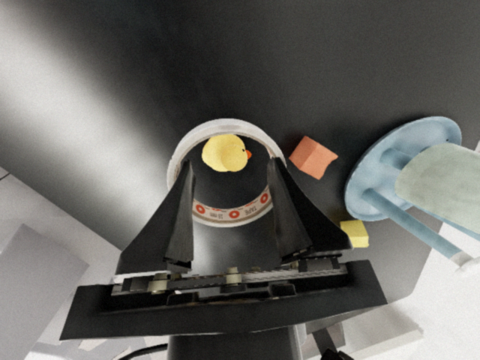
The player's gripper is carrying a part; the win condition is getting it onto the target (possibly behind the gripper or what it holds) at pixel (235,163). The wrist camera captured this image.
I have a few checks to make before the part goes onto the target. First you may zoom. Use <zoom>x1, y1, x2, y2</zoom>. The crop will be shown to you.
<zoom>130, 70, 300, 240</zoom>
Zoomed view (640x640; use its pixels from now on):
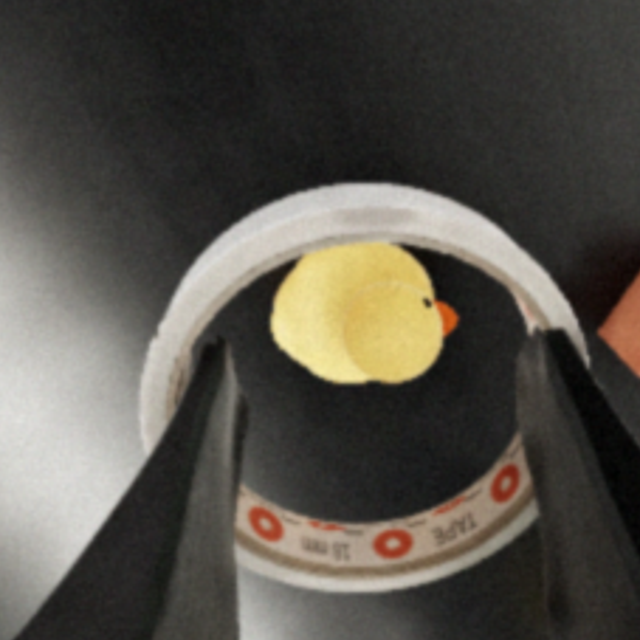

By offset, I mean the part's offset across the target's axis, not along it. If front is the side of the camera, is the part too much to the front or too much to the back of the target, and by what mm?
Too much to the front, 4.8 mm.

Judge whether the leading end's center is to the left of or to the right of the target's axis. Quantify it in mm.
left, 9.4 mm

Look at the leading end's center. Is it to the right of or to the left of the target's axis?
left

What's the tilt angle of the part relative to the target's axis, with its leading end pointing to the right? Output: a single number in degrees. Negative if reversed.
1

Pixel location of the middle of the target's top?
[398, 351]

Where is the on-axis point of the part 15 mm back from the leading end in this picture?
[376, 426]

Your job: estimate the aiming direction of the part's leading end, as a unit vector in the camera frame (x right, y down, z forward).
[-0.16, -0.51, 0.84]

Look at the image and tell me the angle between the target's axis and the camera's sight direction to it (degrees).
26°

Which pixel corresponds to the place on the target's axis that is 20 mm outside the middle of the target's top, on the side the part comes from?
[410, 387]

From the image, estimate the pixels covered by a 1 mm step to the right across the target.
3.8

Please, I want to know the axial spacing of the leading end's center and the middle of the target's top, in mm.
25.3 mm

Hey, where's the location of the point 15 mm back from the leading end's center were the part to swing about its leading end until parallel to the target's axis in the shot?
[377, 425]

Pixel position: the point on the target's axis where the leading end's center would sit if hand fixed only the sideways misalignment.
[414, 397]

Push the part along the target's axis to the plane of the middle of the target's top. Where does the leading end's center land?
[359, 345]
